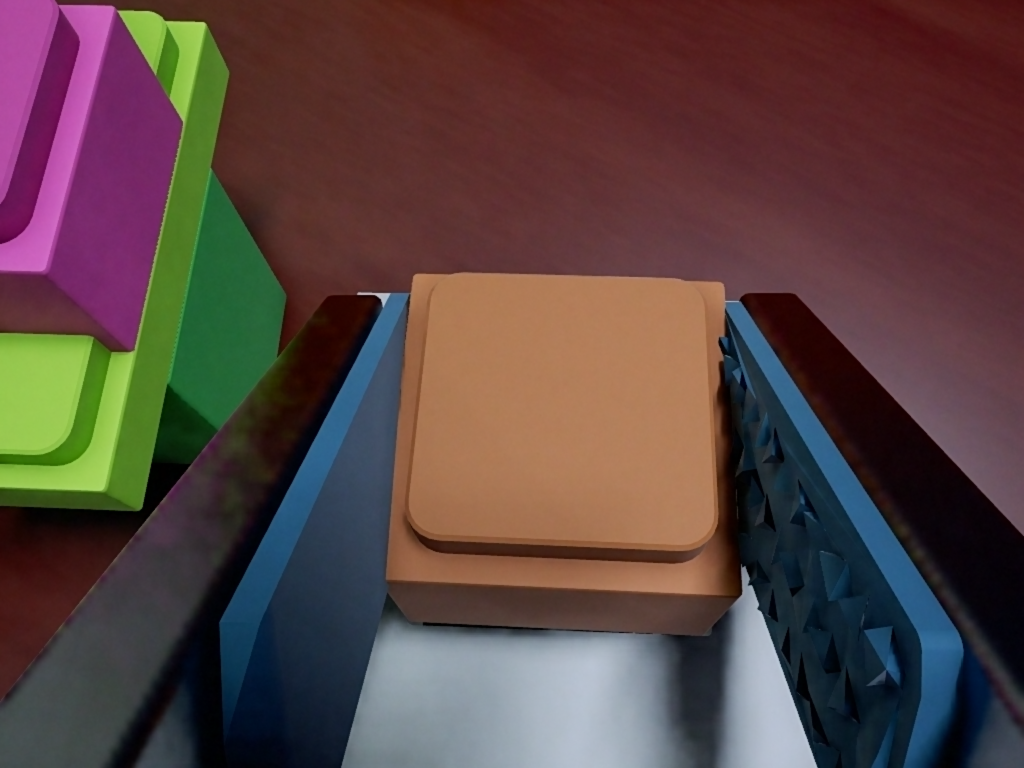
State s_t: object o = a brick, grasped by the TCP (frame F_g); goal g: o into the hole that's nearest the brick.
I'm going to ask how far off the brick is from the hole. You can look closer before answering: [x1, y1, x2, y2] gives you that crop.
[250, 160, 850, 760]
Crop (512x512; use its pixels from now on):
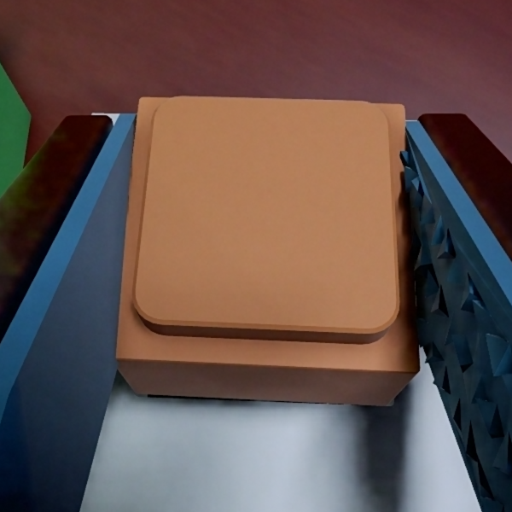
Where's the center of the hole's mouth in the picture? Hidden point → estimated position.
(265, 274)
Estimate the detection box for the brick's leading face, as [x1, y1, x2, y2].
[133, 169, 389, 406]
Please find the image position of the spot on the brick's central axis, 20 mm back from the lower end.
(266, 218)
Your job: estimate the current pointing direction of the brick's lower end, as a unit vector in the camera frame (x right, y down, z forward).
[0.03, 0.43, 0.90]
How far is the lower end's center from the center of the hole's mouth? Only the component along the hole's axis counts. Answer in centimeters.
Can't tell exactly when looking along the axis: probably 0.00 to 0.90 cm. A side view would settle it.
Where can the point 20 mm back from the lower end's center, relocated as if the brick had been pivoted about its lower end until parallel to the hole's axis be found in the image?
(268, 231)
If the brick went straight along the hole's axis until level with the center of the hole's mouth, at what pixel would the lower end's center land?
(262, 290)
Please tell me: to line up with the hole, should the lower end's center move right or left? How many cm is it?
right, 0.04 cm
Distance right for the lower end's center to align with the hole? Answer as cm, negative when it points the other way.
0.04
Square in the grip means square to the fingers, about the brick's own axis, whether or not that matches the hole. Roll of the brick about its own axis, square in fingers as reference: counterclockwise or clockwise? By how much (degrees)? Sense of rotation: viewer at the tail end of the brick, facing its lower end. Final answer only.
clockwise, 2 degrees
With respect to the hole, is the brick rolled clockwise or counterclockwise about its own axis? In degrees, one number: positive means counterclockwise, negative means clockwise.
-1
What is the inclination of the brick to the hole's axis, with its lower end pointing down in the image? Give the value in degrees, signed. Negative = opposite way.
4
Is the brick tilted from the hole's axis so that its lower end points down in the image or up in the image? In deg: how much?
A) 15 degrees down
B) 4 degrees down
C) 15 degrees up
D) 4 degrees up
B
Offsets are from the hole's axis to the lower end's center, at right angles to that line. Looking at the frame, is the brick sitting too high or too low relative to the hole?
Too low
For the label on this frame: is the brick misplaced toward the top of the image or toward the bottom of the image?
Bottom
